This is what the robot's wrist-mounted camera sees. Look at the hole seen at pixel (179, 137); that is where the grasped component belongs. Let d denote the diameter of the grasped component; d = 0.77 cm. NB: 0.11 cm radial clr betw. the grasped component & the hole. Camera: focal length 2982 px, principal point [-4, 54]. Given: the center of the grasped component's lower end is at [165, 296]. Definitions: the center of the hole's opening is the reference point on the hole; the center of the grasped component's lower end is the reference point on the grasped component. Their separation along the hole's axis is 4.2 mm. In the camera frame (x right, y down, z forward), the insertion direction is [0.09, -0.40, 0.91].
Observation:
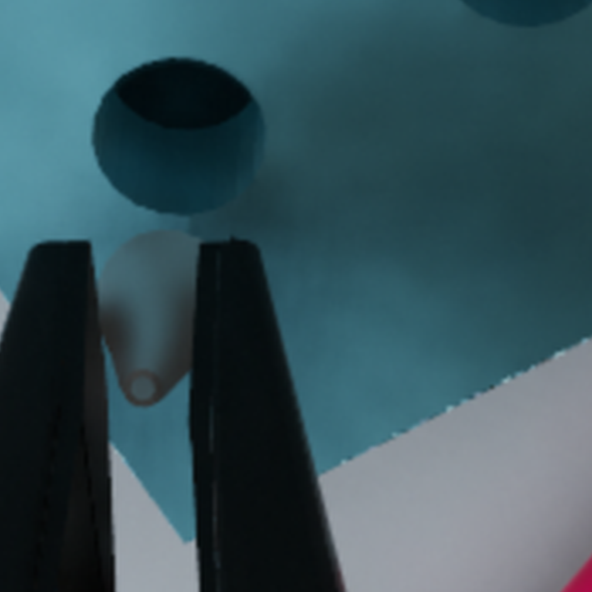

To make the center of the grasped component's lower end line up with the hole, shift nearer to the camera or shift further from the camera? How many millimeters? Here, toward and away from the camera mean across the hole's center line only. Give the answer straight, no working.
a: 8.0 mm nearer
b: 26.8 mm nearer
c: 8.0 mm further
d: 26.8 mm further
a

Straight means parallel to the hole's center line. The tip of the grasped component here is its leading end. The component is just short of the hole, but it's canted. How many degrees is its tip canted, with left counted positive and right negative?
-3°

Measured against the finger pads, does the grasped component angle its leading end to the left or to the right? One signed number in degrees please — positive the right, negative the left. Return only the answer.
0

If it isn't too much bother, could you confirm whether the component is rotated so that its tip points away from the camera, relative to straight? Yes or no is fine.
Yes

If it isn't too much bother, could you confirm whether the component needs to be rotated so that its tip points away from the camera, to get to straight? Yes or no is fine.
No
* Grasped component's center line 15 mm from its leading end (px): [147, 365]
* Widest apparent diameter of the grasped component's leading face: 137 px
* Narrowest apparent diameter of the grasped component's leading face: 132 px
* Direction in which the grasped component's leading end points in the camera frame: [0.12, -0.16, 0.98]
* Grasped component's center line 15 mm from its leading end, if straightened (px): [154, 434]
